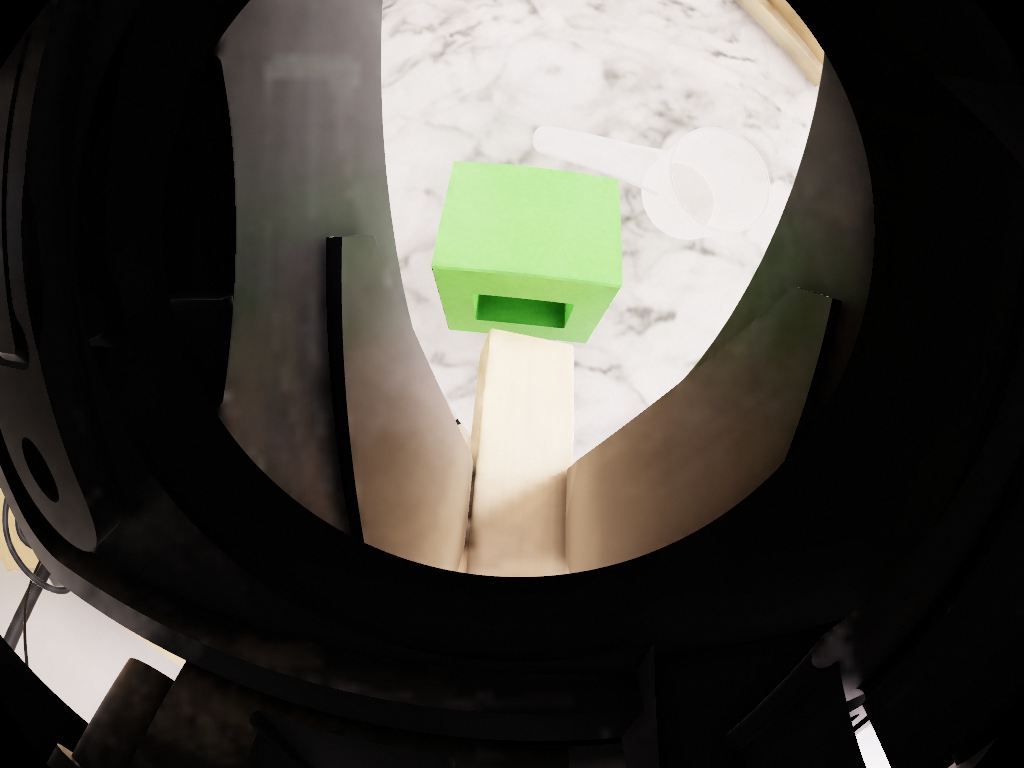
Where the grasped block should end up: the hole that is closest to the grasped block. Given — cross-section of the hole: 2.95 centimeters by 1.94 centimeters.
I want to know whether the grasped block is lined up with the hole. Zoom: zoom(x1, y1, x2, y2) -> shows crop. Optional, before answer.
zoom(380, 250, 760, 630)
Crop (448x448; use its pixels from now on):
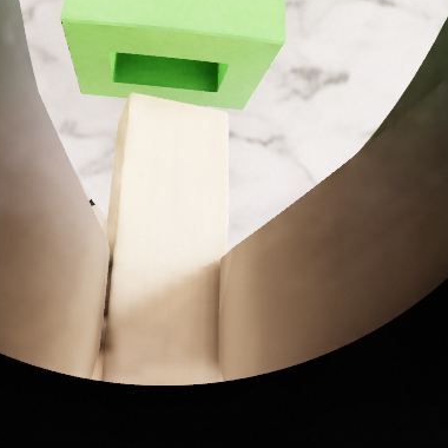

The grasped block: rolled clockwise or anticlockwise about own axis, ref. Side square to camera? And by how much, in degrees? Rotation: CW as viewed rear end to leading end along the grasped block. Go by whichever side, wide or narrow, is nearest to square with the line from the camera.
clockwise, 15°
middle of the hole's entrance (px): [167, 73]

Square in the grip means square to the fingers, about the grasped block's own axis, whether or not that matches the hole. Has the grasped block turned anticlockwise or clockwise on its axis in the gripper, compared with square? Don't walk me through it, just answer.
clockwise
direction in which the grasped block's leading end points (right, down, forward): [0.06, -0.89, 0.45]
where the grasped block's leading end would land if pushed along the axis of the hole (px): [175, 74]

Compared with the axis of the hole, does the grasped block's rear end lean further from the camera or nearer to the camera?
nearer

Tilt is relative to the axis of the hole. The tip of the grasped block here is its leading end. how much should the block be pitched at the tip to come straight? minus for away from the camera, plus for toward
+13°
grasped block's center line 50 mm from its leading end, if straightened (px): [153, 317]

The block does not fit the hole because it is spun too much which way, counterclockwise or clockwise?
clockwise

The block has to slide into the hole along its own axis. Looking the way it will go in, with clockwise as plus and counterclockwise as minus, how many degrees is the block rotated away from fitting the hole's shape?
+12°
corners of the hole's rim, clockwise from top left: [109, 51], [229, 64], [217, 92], [112, 82]
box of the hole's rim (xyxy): [109, 51, 229, 92]

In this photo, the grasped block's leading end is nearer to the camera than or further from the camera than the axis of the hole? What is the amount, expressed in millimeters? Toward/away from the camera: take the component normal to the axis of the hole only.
further, 0.1 mm

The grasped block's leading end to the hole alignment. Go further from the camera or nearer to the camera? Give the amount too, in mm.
nearer, 0.1 mm
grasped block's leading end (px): [171, 116]
